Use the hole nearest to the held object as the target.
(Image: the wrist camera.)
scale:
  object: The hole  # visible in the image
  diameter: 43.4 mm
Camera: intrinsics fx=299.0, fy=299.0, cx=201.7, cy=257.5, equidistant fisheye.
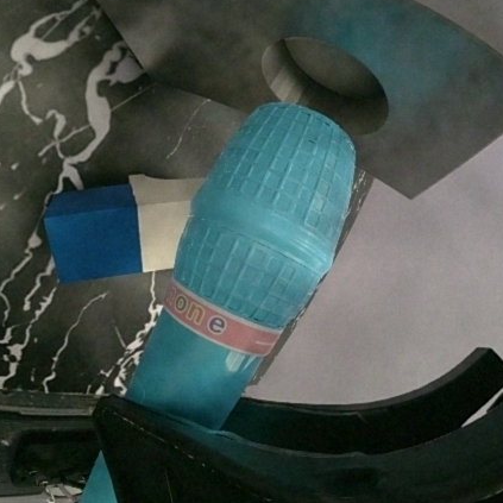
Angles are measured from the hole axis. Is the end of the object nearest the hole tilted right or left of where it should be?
left
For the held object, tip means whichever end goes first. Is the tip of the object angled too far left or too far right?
Too far left
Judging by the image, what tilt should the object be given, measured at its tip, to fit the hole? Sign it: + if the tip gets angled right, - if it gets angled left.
5°
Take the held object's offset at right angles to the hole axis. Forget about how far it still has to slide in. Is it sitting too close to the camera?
No
